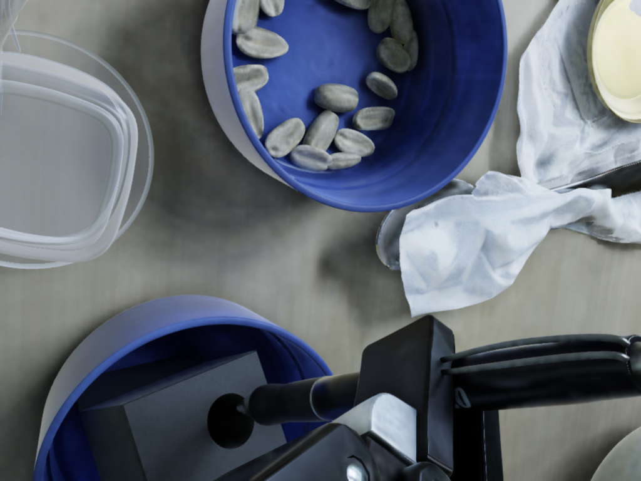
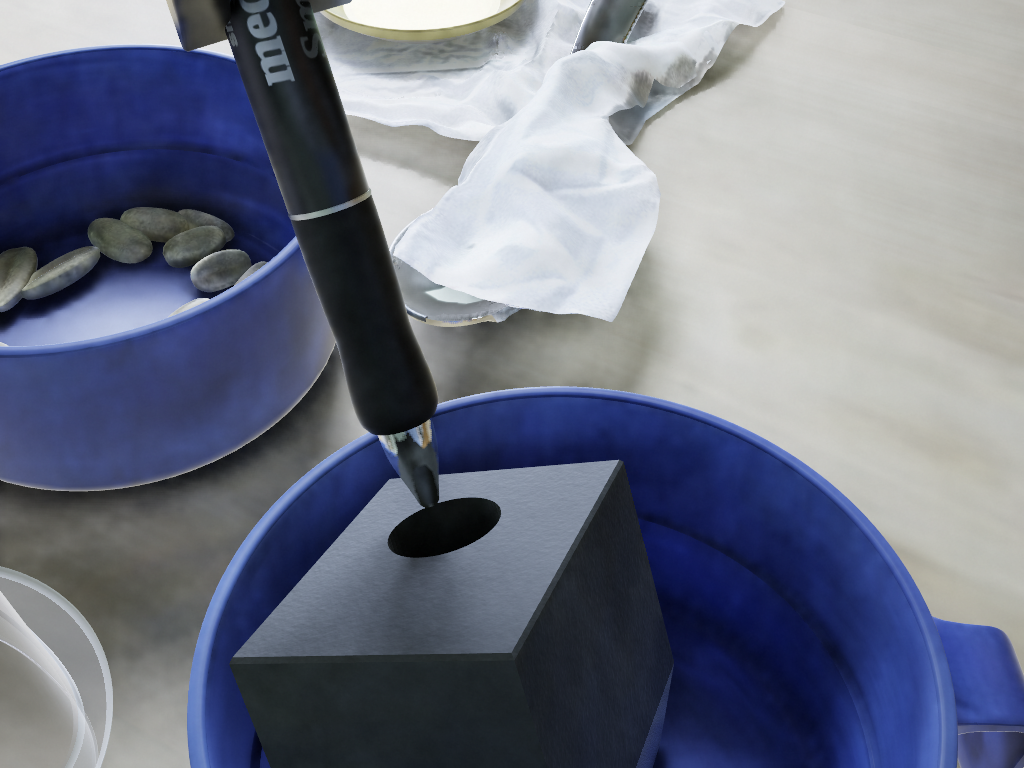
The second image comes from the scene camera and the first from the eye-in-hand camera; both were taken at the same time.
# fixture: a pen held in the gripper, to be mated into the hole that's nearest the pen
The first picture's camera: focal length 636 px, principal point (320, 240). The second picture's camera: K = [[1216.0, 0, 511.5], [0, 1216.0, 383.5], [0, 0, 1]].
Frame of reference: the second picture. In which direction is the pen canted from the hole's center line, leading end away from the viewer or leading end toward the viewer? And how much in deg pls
away, 1 degree

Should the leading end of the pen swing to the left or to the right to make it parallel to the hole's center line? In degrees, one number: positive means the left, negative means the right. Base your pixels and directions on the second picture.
1

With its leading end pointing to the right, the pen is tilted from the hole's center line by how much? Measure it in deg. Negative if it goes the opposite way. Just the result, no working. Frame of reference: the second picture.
1

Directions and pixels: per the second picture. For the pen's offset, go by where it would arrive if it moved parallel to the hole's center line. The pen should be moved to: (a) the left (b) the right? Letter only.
b

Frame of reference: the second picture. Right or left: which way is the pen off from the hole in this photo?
It's off to the left.

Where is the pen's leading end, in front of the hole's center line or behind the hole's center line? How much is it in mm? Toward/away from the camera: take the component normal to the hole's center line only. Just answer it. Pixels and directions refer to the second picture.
behind, 4.1 mm
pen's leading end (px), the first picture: (239, 407)
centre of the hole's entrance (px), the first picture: (231, 420)
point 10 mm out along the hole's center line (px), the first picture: (247, 419)
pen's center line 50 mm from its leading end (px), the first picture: (336, 397)
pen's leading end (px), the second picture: (430, 503)
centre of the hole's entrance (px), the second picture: (444, 526)
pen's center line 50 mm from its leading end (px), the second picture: (321, 178)
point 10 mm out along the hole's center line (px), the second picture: (425, 465)
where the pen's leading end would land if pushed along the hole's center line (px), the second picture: (434, 517)
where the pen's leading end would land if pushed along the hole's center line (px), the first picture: (236, 408)

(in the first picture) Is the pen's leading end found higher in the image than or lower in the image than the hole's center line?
higher
